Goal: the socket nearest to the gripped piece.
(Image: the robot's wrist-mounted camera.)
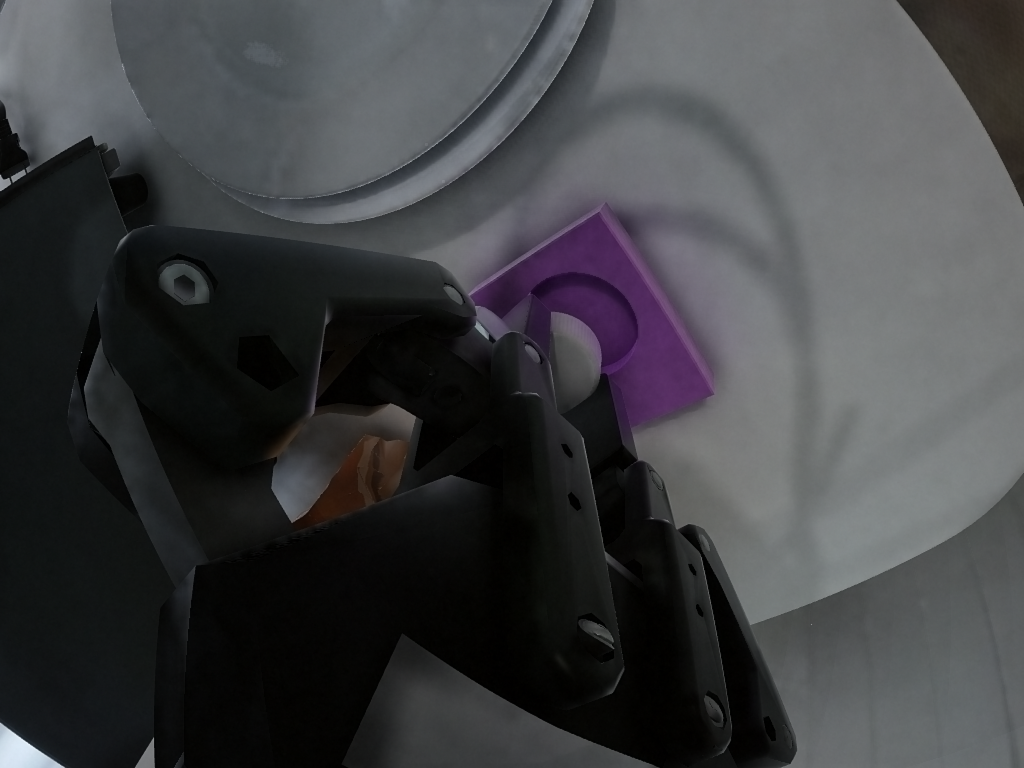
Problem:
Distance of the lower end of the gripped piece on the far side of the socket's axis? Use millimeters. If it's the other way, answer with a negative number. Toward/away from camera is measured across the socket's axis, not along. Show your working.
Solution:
Leading end at (550, 356), socket at (578, 328)
Gap along the axis ≈ 4.8 mm
Pushed straight in, it lands at (555, 348)
Its miss has a component of 28.0 px further from the camera
Scale that way ≈ 2.95 px/mm
Offset = 28.0 / 2.95 = 9.5 mm
=> 9.5
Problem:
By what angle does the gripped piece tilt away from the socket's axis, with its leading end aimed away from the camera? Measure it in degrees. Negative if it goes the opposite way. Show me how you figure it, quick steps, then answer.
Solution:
Leading end at (550, 356)
10 mm back along its center line: (549, 376)
If it were straight, that would be at (541, 375)
The difference has a component of 2.5 px nearer to the camera
At about 2.99 px/mm, that's 2.5 / 2.99 = 0.8 mm
Its back end leans asin(0.8 / 10) = 5° that way, so its leading end points further from the camera
=> 5
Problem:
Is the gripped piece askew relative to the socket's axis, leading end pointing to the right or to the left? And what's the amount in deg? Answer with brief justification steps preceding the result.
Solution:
Leading end at (550, 356)
10 mm back along its center line: (549, 376)
If it were straight, that would be at (541, 375)
The difference has a component of 7.3 px to the right
At about 3.73 px/mm, that's 7.3 / 3.73 = 2.0 mm
Its back end leans asin(2.0 / 10) = 12° that way, so its leading end points to the left
=> Left, 12°
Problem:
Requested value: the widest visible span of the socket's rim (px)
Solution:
120 px
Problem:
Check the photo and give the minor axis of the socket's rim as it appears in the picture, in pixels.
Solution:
103 px
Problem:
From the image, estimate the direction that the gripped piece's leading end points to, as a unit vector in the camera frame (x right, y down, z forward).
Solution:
[0.11, -0.56, 0.82]
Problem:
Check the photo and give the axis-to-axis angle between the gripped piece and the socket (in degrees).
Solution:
12°
